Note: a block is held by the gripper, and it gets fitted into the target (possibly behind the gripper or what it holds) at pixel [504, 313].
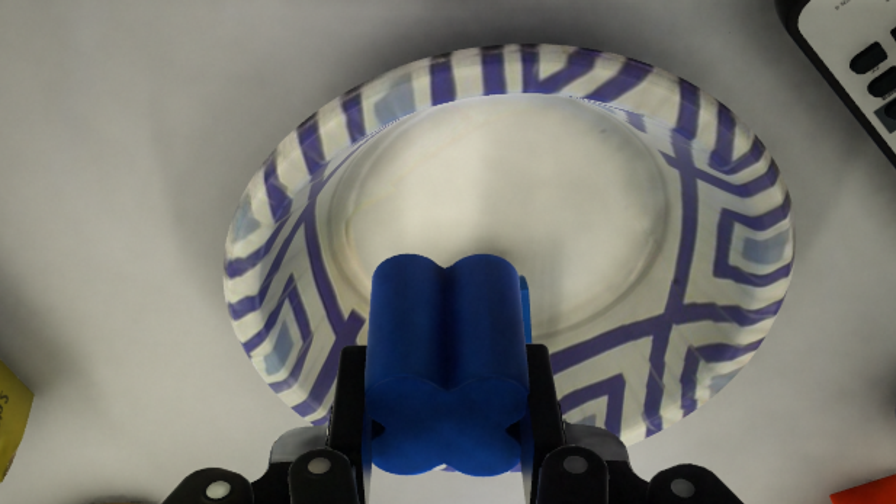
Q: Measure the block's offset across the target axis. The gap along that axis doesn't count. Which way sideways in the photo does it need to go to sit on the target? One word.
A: right
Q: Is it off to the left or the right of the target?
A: left
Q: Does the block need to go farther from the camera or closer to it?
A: Farther from the camera, by 12 mm.
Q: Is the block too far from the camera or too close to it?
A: Too close to the camera, by 12 mm.
